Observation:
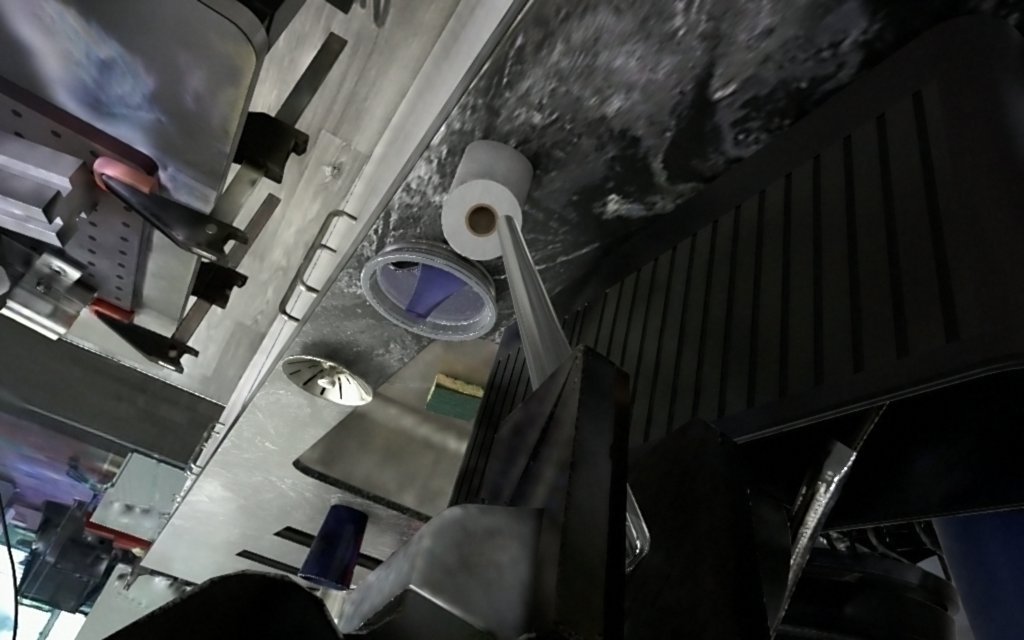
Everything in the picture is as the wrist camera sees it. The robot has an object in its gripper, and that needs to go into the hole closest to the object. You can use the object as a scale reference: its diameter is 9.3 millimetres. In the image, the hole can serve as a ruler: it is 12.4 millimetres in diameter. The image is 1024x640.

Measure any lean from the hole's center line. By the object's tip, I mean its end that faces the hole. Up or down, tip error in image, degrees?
Up 2°
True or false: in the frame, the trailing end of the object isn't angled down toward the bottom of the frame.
False
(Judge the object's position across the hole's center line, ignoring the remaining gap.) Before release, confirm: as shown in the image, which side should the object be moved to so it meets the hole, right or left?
Left
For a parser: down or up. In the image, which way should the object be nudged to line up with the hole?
up
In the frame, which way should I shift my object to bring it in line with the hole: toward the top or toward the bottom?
top
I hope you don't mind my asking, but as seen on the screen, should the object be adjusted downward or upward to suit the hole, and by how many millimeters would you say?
Upward, 1.1 mm
